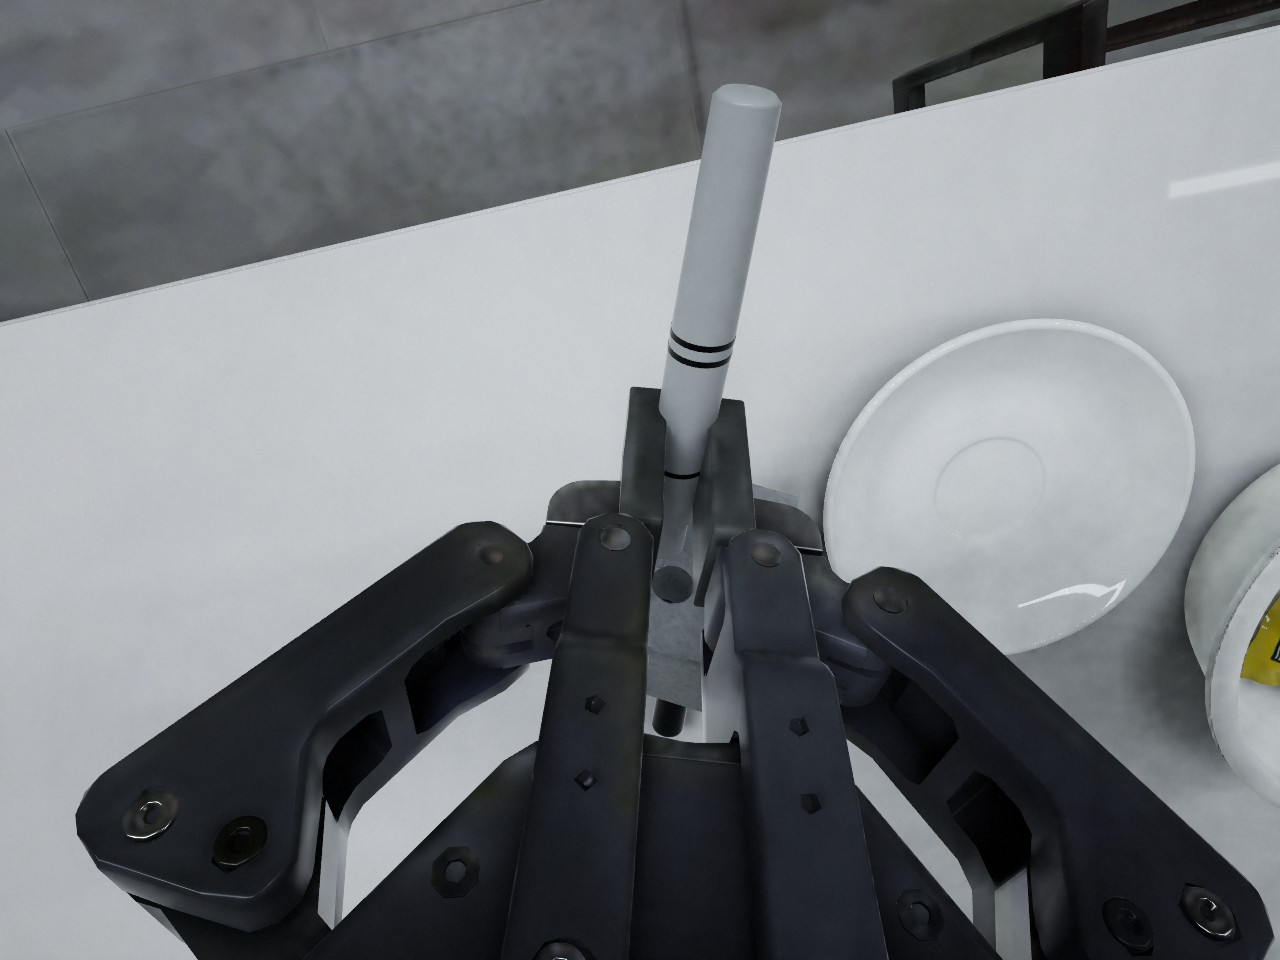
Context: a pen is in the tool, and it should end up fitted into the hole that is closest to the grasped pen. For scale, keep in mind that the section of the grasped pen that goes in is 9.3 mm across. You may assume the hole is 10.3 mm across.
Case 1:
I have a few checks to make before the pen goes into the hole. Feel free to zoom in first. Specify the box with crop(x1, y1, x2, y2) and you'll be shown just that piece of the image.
crop(580, 430, 760, 610)
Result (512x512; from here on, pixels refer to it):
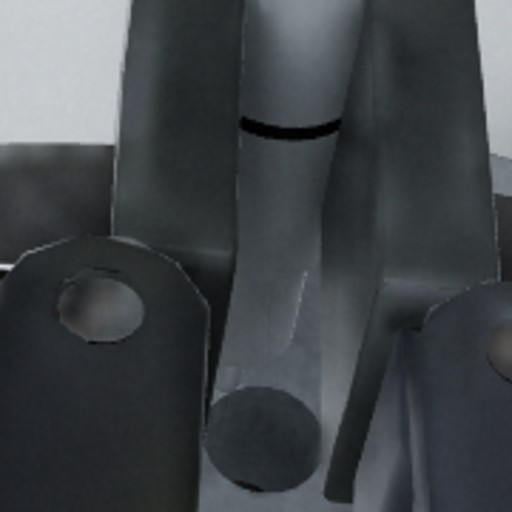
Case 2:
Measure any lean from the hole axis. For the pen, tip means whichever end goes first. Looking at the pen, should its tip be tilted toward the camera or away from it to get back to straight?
away
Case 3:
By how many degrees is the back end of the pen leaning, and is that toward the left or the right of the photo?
4°, toward the left.
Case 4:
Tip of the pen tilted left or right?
Right
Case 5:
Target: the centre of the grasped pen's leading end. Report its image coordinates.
[223, 387]
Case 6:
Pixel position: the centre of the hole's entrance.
[263, 438]
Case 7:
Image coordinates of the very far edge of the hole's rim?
[278, 388]
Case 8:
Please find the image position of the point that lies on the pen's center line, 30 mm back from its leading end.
[271, 114]
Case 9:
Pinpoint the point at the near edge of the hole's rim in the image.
[247, 490]
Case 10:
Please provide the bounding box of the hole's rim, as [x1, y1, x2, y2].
[203, 386, 323, 493]
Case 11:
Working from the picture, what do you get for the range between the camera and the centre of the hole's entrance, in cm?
17.6 cm
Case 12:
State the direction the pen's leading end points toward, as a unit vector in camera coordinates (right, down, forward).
[-0.10, 0.74, 0.66]
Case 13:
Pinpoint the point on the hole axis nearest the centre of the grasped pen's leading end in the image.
[275, 402]
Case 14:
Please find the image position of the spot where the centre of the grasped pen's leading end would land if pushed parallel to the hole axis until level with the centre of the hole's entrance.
[213, 424]
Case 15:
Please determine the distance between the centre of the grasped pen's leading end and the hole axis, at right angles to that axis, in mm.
4 mm
